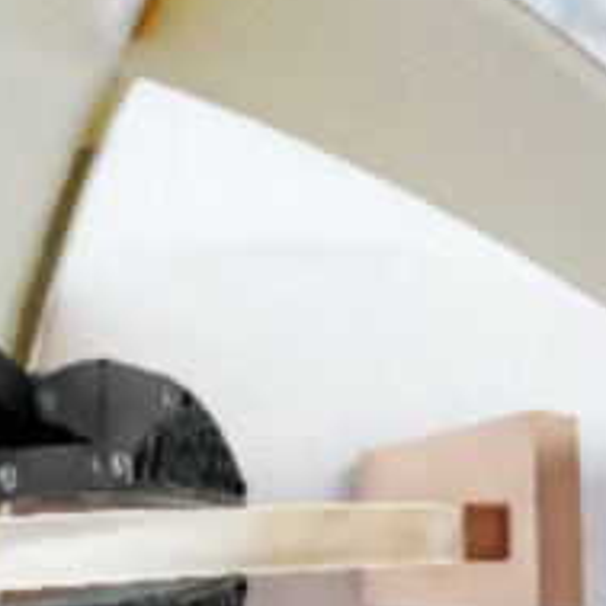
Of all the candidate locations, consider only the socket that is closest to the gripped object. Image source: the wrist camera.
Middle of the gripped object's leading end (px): (443, 532)
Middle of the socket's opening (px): (485, 531)
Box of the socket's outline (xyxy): [462, 498, 510, 562]
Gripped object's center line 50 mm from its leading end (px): (291, 535)
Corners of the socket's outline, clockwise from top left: (462, 503), (508, 498), (510, 561), (463, 562)
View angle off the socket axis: 47°
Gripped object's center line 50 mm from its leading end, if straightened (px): (305, 533)
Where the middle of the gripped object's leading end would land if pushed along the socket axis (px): (454, 532)

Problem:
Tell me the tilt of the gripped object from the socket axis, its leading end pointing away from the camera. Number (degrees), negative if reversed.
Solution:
-12

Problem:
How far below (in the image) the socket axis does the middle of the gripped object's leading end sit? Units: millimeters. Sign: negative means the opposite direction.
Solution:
+1

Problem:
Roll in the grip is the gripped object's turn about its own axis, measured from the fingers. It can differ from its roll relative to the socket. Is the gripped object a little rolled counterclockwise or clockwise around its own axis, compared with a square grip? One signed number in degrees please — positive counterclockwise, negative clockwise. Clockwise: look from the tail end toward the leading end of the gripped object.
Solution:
-5

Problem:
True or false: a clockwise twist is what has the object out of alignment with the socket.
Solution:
True

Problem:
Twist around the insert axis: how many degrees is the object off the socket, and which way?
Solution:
7°, clockwise

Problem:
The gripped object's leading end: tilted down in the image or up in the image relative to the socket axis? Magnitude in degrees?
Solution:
Up, 1°

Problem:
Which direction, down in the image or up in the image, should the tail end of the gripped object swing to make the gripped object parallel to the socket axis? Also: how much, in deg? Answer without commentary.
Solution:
Up, 1°

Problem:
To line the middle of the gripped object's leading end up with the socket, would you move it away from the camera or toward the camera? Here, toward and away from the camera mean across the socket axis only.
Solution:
Toward

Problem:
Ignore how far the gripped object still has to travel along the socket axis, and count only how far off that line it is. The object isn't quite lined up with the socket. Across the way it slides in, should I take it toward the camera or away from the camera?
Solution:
toward
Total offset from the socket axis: 15 mm
